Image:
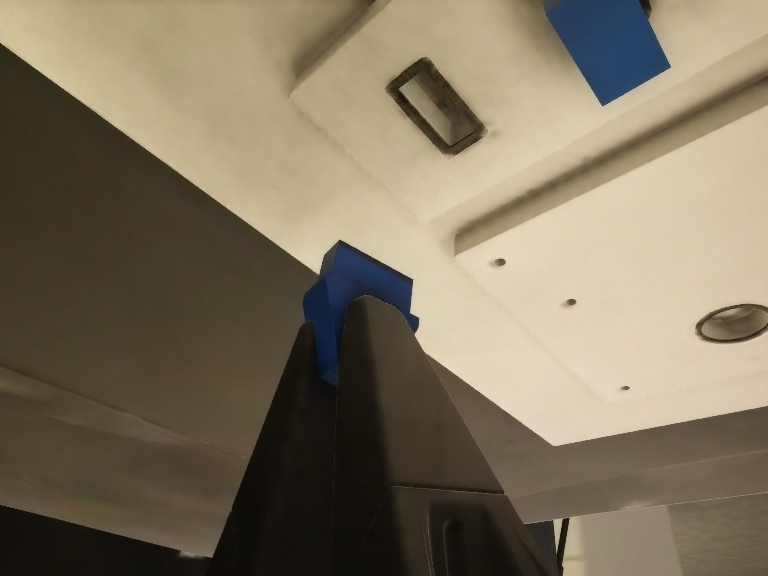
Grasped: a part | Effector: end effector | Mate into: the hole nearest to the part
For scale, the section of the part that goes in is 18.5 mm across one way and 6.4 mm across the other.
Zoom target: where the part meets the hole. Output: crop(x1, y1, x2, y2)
crop(280, 30, 610, 360)
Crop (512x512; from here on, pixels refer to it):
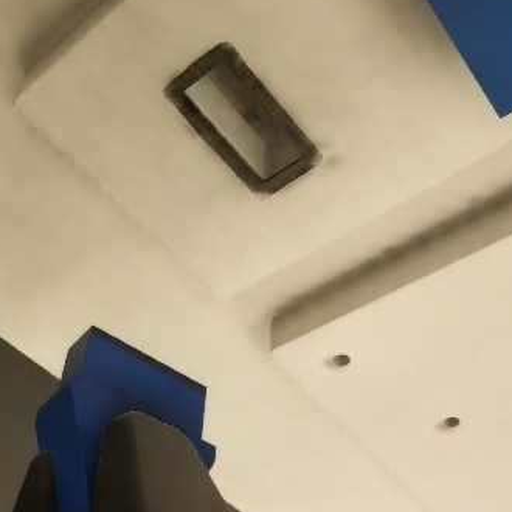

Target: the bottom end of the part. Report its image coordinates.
(138, 368)

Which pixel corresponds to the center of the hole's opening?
(244, 126)

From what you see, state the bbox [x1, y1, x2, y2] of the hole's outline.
[181, 60, 304, 184]

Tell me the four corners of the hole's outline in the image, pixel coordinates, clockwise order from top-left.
(181, 92), (222, 60), (304, 158), (263, 184)

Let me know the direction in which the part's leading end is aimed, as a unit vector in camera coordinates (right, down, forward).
[0.11, -0.79, 0.61]

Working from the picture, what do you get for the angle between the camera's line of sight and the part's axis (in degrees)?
51

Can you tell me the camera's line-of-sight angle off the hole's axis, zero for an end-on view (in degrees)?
32

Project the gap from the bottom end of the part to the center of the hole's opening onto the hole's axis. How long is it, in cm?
3.51 cm

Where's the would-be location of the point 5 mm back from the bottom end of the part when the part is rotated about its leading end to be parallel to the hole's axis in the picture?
(133, 397)

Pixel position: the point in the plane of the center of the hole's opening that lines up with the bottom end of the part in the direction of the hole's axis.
(166, 206)

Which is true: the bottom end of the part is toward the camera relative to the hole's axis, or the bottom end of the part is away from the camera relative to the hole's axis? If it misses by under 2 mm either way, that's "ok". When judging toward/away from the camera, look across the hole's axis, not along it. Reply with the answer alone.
away

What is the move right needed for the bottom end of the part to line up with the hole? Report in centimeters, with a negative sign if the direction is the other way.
1.02

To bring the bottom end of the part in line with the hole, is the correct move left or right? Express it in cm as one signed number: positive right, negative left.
1.02

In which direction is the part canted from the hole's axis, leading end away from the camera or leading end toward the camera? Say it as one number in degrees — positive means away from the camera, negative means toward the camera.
-1

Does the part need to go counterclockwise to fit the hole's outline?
No

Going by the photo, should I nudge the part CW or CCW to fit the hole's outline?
Nudge it 12° CW.

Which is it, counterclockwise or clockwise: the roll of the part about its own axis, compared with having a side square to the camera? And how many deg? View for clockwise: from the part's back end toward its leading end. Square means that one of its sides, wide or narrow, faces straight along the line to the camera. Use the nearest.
28 deg clockwise

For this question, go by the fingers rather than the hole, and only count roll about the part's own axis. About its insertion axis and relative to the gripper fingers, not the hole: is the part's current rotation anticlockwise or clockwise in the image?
anticlockwise
